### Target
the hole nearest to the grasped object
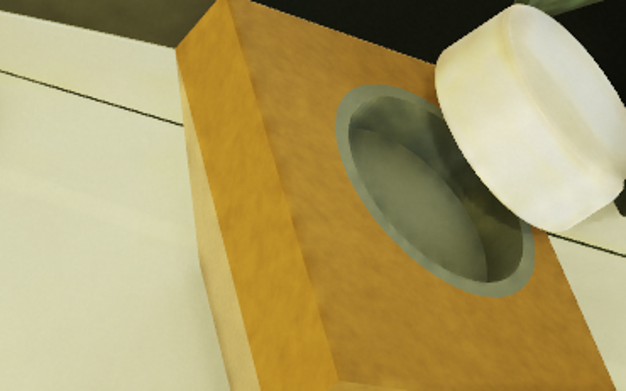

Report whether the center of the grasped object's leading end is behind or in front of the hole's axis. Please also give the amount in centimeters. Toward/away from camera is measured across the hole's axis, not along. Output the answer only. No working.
Behind, 1.16 cm
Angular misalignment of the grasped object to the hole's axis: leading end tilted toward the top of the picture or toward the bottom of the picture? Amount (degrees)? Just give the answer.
Up, 7.4°
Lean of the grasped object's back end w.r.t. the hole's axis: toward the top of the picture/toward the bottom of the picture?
Down
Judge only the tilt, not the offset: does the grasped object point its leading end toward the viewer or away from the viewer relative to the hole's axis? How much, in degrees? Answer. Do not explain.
Toward, 3.3°
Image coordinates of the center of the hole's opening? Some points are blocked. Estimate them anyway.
(437, 185)
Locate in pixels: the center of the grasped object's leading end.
(504, 139)
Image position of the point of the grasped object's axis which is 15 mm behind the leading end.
(544, 112)
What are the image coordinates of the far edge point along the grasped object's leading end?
(532, 112)
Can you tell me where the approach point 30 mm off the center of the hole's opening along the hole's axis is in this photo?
(507, 122)
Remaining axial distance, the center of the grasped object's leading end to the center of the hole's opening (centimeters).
1.99 cm
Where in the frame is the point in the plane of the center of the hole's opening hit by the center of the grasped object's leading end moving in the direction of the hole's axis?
(458, 179)
